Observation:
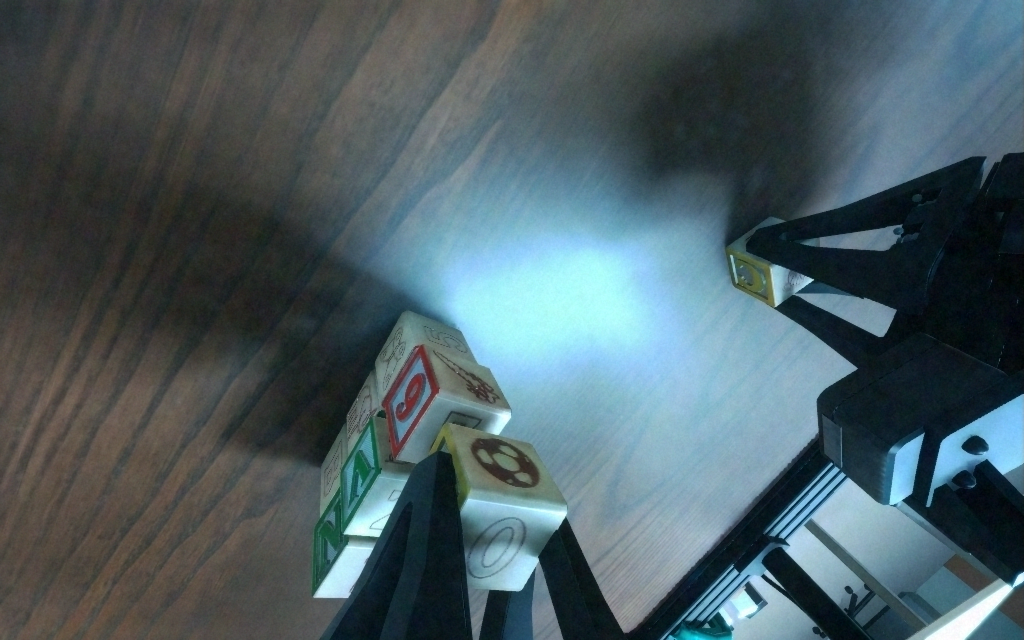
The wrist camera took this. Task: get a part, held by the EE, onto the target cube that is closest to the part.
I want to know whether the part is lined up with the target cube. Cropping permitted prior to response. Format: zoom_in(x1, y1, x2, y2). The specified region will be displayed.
zoom_in(300, 310, 610, 620)
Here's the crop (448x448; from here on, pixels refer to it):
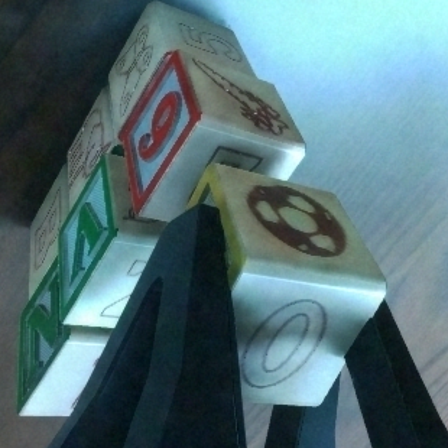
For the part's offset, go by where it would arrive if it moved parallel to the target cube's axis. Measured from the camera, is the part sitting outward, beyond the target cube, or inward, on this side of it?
Outward
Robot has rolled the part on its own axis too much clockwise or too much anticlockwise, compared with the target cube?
anticlockwise
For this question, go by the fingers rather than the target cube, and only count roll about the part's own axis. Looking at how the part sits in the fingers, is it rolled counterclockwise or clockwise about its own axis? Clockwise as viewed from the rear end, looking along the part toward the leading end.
Counterclockwise
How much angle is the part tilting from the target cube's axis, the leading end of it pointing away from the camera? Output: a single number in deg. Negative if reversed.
7
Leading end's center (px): [244, 231]
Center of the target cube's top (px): [225, 183]
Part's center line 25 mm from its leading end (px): [276, 321]
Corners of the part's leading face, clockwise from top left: [210, 158], [332, 189], [273, 294], [150, 275]
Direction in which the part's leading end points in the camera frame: [-0.33, -0.35, 0.88]
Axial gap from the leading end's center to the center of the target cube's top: 11.2 mm
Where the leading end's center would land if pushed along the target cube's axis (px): [231, 195]
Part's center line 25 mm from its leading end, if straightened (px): [279, 332]
